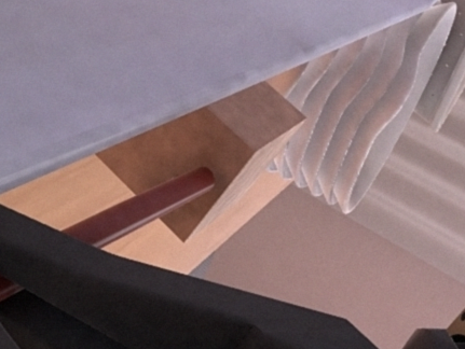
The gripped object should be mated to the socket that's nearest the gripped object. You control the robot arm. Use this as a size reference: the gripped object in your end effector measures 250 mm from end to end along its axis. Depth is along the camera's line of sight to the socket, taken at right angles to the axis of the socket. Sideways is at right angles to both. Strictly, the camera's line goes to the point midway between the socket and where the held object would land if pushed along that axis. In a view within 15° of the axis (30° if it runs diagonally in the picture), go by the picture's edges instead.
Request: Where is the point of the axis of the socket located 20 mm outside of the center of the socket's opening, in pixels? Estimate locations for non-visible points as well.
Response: (141, 214)

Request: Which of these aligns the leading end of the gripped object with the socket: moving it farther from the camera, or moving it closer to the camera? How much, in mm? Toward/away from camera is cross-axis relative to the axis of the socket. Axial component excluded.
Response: farther, 8.9 mm

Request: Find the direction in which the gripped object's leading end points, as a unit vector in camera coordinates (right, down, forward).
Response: [0.46, -0.08, 0.89]

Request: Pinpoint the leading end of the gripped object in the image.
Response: (203, 178)

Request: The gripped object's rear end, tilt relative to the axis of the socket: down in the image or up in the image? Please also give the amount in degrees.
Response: up, 3.3°

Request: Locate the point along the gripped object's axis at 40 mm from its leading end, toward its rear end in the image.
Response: (109, 225)

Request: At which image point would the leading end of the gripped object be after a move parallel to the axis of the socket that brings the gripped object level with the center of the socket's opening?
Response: (207, 176)

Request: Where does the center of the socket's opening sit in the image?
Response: (181, 188)
